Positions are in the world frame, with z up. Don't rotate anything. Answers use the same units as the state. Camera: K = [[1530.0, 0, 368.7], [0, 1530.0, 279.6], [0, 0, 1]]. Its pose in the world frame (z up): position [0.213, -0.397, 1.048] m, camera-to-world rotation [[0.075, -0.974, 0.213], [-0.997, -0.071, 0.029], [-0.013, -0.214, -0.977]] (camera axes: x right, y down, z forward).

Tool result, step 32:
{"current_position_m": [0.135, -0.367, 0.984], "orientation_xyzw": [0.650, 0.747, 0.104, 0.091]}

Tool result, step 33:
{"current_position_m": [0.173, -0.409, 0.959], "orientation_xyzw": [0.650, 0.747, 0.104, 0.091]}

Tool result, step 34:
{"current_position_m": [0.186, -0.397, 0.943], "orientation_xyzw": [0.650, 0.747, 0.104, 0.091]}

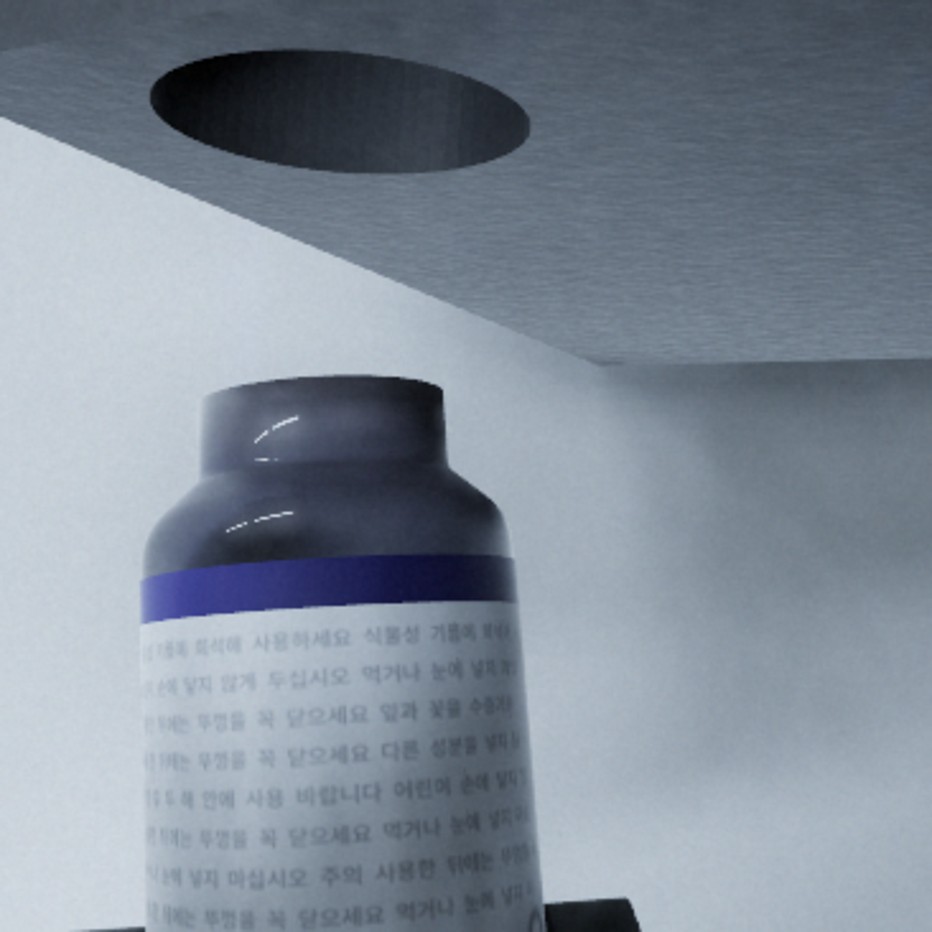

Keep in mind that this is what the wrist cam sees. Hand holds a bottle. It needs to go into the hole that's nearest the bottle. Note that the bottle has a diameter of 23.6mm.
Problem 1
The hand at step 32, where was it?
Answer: [0.135, -0.367, 0.984]

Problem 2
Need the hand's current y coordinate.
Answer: -0.397

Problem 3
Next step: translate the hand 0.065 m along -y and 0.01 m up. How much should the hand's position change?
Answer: [0.000, -0.065, 0.010]
